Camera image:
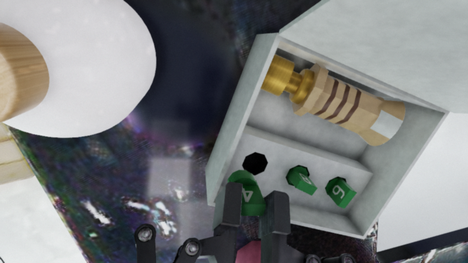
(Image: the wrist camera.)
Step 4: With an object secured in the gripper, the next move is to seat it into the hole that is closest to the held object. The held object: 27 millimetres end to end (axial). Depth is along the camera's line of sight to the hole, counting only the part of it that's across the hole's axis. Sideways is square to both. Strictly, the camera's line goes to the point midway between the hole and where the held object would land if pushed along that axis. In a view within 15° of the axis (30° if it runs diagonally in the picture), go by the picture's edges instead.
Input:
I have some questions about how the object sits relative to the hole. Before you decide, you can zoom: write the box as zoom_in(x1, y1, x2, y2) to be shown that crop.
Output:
zoom_in(170, 110, 300, 240)
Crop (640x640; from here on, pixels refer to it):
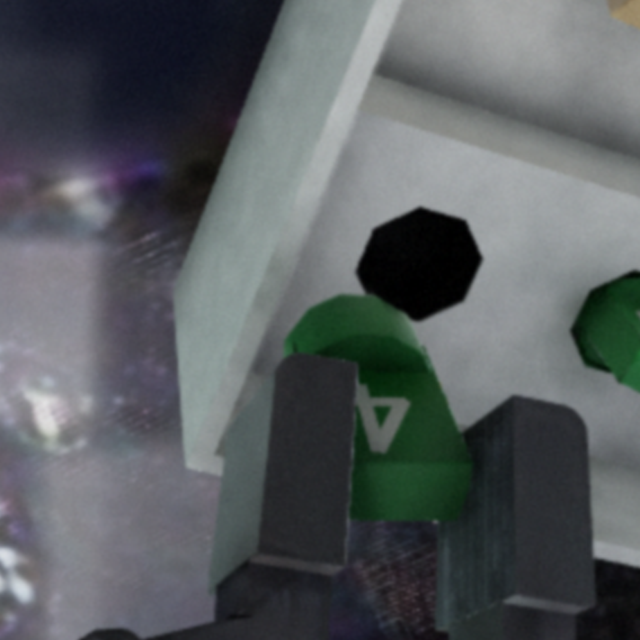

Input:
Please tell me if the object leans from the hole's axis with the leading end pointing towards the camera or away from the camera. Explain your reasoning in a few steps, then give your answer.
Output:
Leading end at [348, 346]
20 mm back along its center line: [378, 448]
If it were straight, that would be at [381, 452]
The difference has a component of 4.6 px towards the camera
At about 7.93 px/mm, that's 4.6 / 7.93 = 0.6 mm
Its tail end leans asin(0.6 / 20) = 2° that way, so its leading end points away from the camera
Answer: Away

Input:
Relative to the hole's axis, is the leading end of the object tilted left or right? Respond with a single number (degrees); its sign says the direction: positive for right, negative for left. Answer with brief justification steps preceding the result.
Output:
Leading end at [348, 346]
20 mm back along its center line: [378, 448]
If it were straight, that would be at [381, 452]
The difference has a component of 1.2 px left
At about 9.8 px/mm, that's 1.2 / 9.8 = 0.1 mm
Its tail end leans asin(0.1 / 20) = 0° that way
Answer: 0

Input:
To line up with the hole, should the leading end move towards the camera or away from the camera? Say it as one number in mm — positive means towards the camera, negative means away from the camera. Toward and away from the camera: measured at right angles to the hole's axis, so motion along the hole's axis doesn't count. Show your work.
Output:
Leading end at [348, 346], hole at [420, 265]
Gap along the axis ≈ 31.6 mm
Pushed straight in, it lands at [310, 226]
Its miss has a component of 76.6 px towards the camera
Scale that way ≈ 6.04 px/mm
Offset = 76.6 / 6.04 = 12.7 mm
Answer: -12.7

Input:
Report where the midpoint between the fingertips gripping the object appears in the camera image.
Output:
[402, 421]

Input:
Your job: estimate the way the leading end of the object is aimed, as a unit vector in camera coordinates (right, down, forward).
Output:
[-0.13, -0.33, 0.93]

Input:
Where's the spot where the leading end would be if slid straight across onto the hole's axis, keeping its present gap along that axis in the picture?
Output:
[478, 389]
